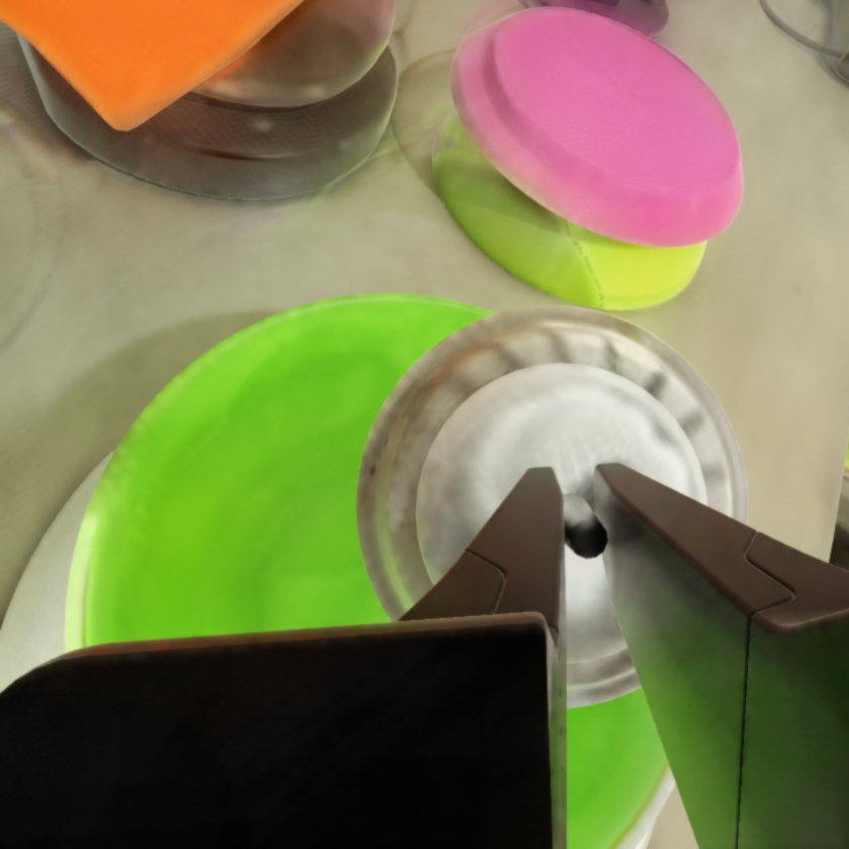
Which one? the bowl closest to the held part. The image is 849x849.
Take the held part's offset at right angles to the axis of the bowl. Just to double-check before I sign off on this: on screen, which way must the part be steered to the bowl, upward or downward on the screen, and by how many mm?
Upward, 2.7 mm

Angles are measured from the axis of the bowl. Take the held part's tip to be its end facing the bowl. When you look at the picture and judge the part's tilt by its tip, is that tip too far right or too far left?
The tip is too far right.

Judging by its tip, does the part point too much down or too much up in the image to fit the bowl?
up

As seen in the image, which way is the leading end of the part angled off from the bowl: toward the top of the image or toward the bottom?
top

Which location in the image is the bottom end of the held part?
[554, 498]

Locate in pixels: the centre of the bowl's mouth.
[435, 543]

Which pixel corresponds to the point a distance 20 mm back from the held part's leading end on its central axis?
[566, 512]

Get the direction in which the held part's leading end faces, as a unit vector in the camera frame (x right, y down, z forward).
[-0.05, 0.12, 0.99]

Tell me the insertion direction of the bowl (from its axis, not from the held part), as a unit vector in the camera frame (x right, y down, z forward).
[-0.35, 0.55, 0.76]

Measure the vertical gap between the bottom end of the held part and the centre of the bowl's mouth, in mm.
43.8

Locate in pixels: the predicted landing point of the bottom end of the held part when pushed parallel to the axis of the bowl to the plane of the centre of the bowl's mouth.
[488, 560]
